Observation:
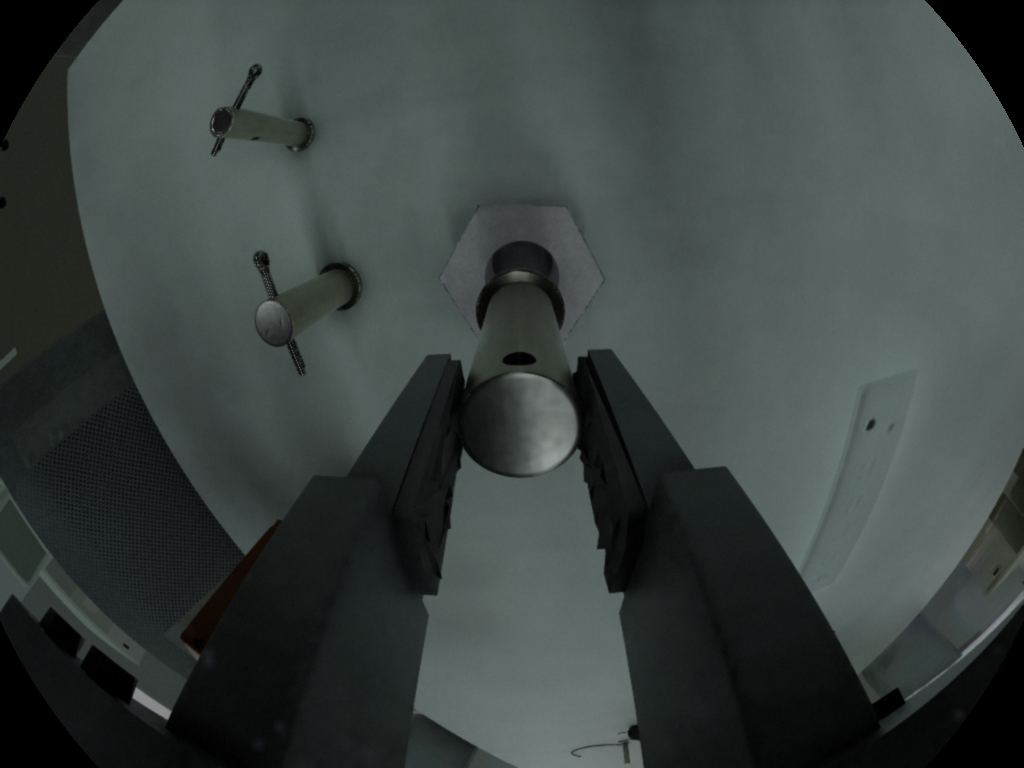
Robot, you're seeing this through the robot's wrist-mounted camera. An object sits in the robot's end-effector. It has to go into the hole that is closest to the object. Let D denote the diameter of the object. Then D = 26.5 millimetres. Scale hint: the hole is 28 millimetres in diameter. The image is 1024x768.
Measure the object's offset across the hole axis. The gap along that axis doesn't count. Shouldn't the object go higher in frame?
Yes
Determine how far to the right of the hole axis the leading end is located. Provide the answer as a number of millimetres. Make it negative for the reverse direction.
-0.3
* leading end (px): (520, 310)
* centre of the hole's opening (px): (521, 277)
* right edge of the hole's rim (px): (559, 278)
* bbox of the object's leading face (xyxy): [476, 267, 563, 350]
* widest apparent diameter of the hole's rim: 74 px
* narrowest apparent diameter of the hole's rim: 72 px
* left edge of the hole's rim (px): (484, 277)
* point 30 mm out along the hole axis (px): (521, 296)
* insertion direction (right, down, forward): [0.03, -0.45, 0.89]
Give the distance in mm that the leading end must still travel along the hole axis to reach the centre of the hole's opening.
Unclear from nearly end-on: roughly 20 to 36 mm. A side view would settle it.
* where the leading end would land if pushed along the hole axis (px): (521, 288)
